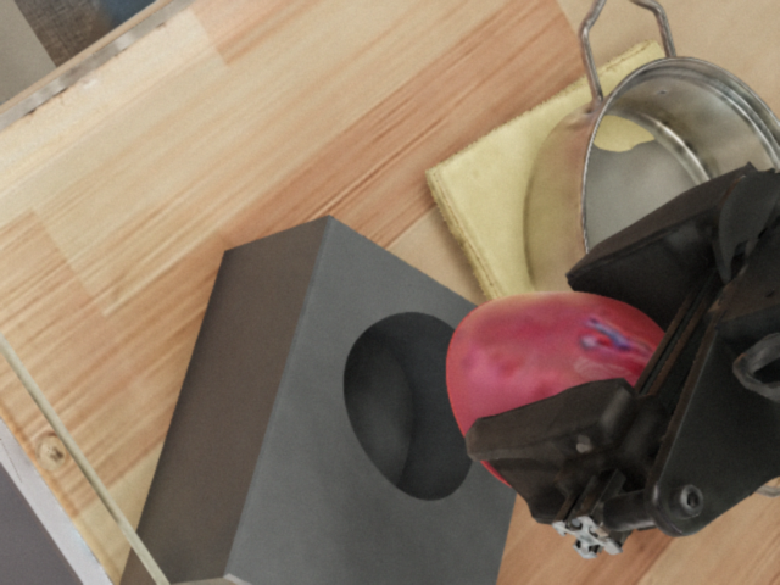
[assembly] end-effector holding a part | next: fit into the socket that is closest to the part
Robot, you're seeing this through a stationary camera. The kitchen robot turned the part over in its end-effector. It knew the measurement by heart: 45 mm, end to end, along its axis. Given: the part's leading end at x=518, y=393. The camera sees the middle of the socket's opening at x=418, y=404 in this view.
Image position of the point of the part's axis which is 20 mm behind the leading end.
x=584, y=381

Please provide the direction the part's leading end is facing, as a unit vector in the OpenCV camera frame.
[-0.64, 0.16, 0.75]

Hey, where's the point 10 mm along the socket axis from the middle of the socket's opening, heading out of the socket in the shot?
x=447, y=398

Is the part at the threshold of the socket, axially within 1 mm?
No

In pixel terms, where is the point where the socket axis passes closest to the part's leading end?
x=512, y=383

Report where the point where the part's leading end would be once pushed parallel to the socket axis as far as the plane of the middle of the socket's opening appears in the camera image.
x=423, y=412

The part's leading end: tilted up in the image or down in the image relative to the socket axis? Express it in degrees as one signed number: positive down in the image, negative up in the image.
-1.3

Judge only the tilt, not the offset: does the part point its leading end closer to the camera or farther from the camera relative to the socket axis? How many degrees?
0.4 degrees closer
